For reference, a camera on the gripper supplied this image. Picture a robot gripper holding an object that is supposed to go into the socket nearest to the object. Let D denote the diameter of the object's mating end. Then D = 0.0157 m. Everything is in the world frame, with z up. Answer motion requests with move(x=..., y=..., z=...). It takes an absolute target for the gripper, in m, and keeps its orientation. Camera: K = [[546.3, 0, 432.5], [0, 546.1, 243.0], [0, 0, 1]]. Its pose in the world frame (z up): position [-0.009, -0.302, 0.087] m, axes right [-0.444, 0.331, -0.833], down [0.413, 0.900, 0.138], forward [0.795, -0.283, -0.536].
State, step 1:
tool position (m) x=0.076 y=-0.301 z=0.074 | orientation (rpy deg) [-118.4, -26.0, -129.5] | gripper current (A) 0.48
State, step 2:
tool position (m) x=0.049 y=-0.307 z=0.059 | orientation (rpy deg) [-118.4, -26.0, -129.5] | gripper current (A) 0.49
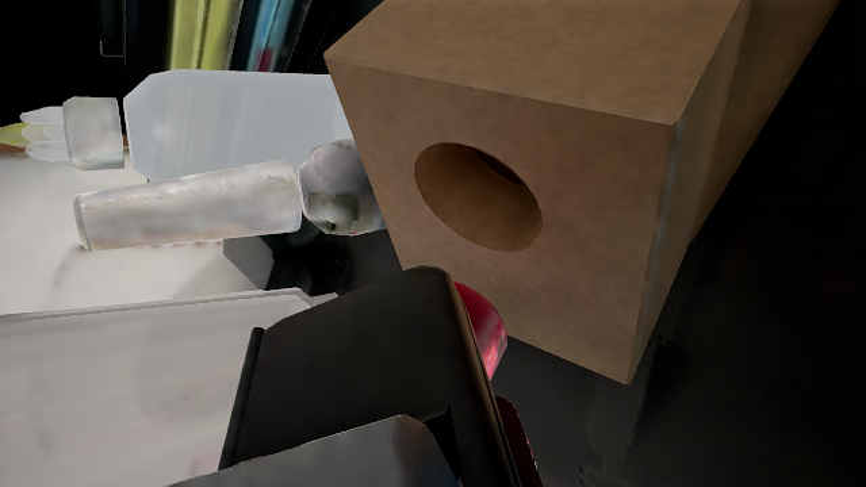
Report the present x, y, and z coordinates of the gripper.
x=0.049 y=-0.307 z=0.059
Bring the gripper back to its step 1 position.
move(x=0.076, y=-0.301, z=0.074)
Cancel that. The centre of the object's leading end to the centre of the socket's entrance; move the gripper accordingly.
move(x=0.040, y=-0.318, z=0.058)
